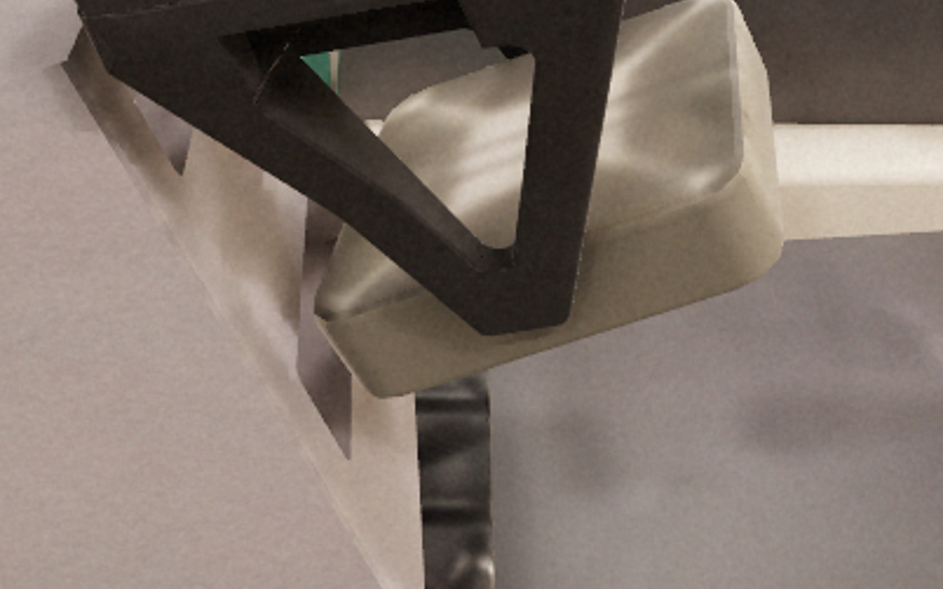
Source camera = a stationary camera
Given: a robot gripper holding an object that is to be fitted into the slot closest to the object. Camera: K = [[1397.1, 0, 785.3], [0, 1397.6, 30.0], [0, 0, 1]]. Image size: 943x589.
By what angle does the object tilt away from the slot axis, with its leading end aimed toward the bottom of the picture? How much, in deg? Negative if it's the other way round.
-3

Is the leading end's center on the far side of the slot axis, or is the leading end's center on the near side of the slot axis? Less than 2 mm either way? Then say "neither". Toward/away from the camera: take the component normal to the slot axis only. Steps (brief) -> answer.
Leading end at [373, 240], slot at [328, 293]
Gap along the axis ≈ 11.5 mm
Pushed straight in, it lands at [312, 264]
Its miss has a component of 4.9 px to the near side
Scale that way ≈ 1.4 px/mm
Offset = 4.9 / 1.4 = 3.5 mm
Answer: near side

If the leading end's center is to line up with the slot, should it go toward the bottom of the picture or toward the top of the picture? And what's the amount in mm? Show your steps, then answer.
Leading end at [373, 240], slot at [328, 293]
Gap along the axis ≈ 11.5 mm
Pushed straight in, it lands at [312, 264]
Its miss has a component of 32.8 px toward the top of the picture
Scale that way ≈ 5.48 px/mm
Offset = 32.8 / 5.48 = 6.0 mm
Answer: down, 6.0 mm

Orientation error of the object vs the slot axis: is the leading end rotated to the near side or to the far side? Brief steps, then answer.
If it were straight, the object would be seen about 78° from end-on
It's seen about 64° from end-on
Its tail end leans 78 - 64 = 14° to the near side, so its leading end points to the far side
Answer: far side

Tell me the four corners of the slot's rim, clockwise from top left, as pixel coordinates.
[310, 152], [352, 232], [350, 466], [295, 373]

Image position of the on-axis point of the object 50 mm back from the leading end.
[625, 156]

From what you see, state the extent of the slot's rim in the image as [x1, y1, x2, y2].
[295, 152, 352, 466]

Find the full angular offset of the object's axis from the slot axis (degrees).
15°
